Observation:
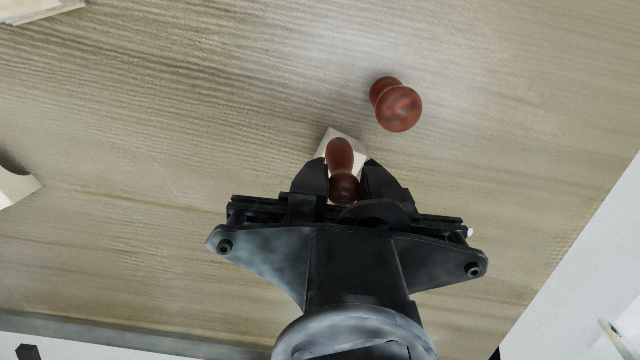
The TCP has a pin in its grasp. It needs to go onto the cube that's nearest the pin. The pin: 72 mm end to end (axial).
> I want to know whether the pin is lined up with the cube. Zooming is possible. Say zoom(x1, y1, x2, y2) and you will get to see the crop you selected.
zoom(280, 70, 430, 220)
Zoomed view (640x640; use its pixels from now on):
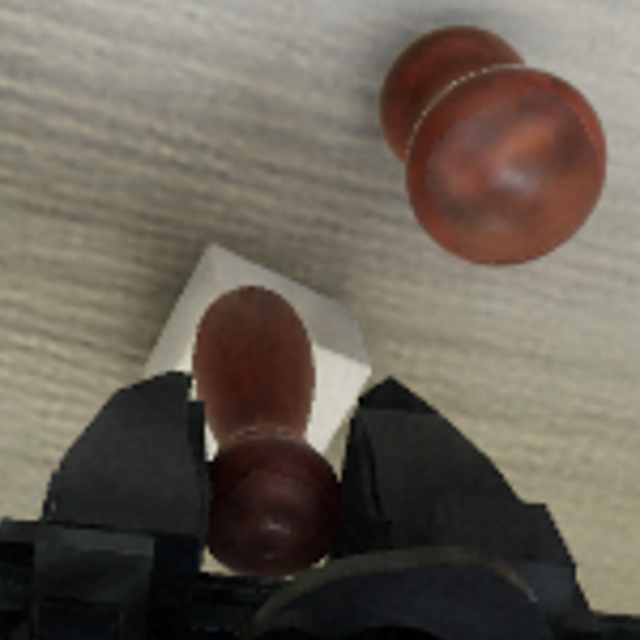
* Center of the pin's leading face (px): (249, 334)
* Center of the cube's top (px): (256, 405)
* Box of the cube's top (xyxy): [140, 296, 374, 505]
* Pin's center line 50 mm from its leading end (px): (263, 460)
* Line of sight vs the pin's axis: 19°
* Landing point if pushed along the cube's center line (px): (249, 330)
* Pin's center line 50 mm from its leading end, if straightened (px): (265, 475)

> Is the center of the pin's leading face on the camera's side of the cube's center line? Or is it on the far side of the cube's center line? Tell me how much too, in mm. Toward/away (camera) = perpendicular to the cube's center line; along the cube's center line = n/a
Camera's side, 13.6 mm

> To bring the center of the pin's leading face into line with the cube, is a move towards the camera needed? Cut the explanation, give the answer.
No

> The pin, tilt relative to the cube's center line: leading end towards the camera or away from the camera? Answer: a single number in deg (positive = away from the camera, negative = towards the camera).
+3
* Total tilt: 3°
